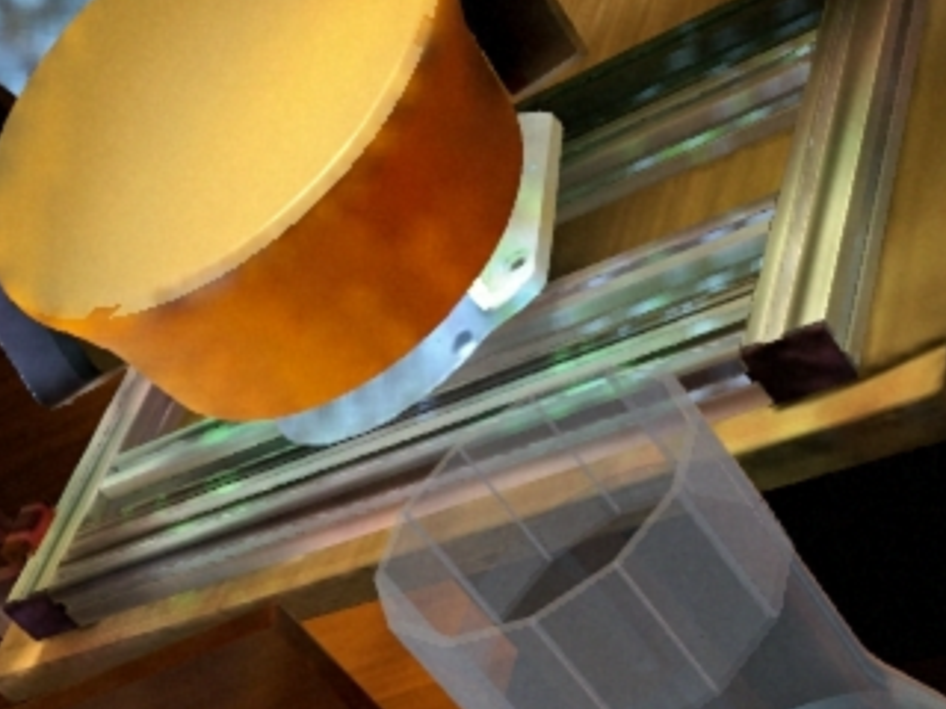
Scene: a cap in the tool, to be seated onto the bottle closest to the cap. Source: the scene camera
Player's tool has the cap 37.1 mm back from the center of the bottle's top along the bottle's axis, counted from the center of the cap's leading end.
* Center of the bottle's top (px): [530, 498]
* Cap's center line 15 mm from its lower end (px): [241, 141]
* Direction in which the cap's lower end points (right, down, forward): [0.56, 0.49, 0.67]
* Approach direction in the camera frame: [0.60, 0.65, 0.46]
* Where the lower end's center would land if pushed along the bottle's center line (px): [523, 482]
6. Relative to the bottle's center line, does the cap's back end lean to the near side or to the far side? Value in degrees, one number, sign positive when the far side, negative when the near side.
-15
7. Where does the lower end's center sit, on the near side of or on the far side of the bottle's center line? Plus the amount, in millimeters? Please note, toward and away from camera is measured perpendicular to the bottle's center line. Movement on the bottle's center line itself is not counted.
3.4 mm to the far side
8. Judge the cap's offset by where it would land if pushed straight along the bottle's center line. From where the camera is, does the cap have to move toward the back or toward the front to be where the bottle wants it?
front
